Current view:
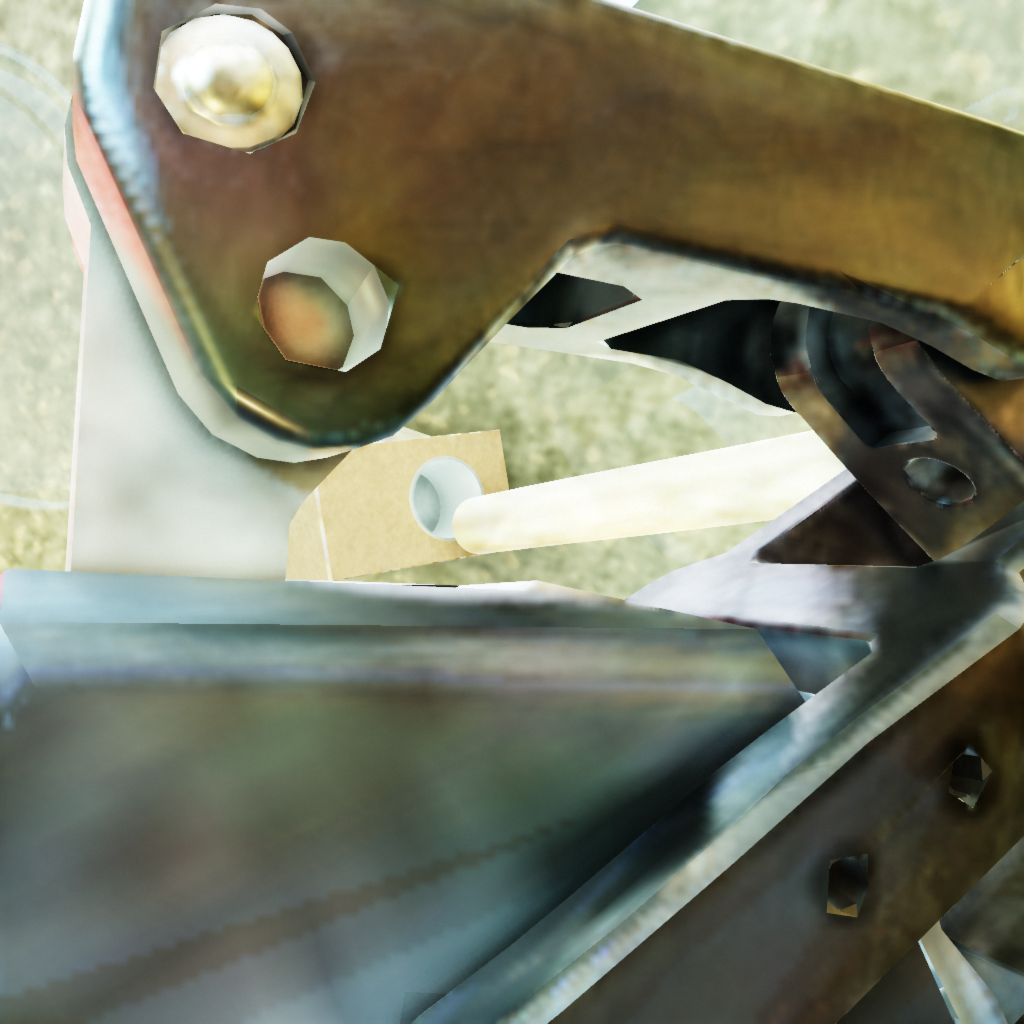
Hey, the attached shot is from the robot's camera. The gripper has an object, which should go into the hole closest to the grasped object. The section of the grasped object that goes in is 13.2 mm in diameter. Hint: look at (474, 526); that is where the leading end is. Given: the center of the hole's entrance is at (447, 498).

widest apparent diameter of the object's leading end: 56 px
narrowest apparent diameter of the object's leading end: 48 px
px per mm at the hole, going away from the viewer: 3.7
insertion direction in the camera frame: [-0.55, 0.09, 0.83]
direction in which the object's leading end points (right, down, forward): [-0.52, 0.09, 0.85]
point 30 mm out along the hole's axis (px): (518, 483)
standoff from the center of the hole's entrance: 5 mm
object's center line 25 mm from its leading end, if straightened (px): (535, 516)
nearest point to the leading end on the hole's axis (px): (458, 496)
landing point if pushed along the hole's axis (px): (463, 528)
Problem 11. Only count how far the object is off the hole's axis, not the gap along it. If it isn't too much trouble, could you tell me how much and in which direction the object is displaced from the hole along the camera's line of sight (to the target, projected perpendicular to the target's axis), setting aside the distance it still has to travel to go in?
3 mm away from the camera
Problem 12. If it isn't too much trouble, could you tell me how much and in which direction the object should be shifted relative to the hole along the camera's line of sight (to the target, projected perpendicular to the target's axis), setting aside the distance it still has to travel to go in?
3 mm toward the camera
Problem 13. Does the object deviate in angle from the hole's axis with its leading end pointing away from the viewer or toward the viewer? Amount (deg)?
1 deg away
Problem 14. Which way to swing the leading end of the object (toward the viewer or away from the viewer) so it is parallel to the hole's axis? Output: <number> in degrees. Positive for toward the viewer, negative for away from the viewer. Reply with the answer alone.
+1
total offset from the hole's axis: 8 mm
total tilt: 1 deg
